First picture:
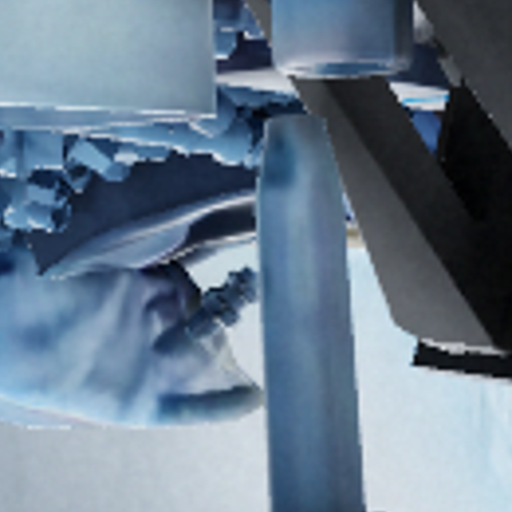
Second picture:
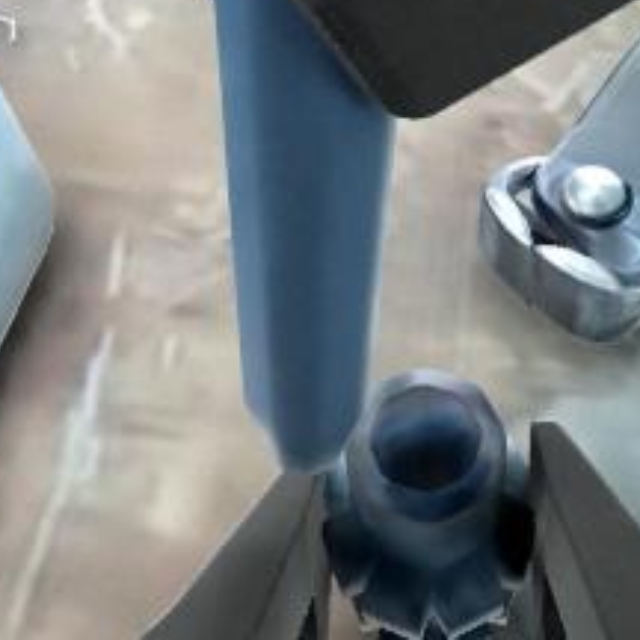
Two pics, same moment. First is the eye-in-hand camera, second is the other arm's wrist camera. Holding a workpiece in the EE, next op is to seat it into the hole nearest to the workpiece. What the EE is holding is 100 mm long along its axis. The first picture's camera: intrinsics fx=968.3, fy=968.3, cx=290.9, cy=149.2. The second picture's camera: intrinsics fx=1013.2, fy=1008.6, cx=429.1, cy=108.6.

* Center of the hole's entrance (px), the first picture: (343, 68)
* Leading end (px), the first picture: (294, 120)
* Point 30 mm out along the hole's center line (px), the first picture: (352, 348)
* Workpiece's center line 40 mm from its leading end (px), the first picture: (315, 474)
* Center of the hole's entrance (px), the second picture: (425, 436)
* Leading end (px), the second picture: (306, 440)
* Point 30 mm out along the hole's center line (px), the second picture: (418, 248)
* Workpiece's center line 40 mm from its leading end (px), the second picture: (310, 113)
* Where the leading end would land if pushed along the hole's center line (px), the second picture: (311, 463)
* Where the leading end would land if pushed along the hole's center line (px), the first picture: (293, 79)
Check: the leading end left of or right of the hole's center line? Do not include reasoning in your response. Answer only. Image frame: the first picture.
Left
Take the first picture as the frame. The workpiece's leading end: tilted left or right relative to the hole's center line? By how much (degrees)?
Left, 2°
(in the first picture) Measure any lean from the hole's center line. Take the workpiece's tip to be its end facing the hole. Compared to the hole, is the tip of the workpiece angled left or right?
Left.
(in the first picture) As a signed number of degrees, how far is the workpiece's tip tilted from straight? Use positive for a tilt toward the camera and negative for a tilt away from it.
-6°
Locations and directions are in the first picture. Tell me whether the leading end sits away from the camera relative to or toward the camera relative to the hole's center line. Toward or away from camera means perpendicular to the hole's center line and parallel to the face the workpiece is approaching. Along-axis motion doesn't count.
Away
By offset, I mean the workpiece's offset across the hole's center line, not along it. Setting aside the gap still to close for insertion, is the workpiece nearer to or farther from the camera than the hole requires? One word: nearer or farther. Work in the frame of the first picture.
farther
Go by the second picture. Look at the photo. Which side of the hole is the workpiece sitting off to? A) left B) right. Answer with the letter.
A
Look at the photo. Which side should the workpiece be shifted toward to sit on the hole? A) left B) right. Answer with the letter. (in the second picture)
B
